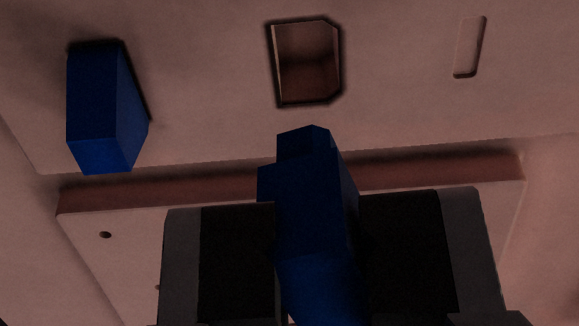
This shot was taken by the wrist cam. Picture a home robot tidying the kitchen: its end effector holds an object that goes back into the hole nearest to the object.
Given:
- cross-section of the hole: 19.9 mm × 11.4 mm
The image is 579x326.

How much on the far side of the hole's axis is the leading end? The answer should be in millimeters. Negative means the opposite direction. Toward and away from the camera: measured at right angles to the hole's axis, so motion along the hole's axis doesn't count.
0.0

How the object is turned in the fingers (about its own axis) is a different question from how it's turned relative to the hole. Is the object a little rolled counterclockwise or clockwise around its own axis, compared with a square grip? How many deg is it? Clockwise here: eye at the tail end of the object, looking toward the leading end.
Counterclockwise, 15°

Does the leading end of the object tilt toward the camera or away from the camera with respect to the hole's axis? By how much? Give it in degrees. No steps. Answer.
Away, 5°

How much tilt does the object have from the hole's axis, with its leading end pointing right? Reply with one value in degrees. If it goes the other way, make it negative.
1

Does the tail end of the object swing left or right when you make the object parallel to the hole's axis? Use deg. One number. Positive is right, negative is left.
1

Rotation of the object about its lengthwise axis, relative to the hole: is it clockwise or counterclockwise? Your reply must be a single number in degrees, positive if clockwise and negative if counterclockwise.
-16
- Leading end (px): [318, 162]
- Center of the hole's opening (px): [307, 65]
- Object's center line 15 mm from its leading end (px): [322, 237]
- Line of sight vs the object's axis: 46°
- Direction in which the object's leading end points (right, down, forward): [0.06, -0.73, 0.69]
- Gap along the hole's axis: 22.9 mm
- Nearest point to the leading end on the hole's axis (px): [315, 163]
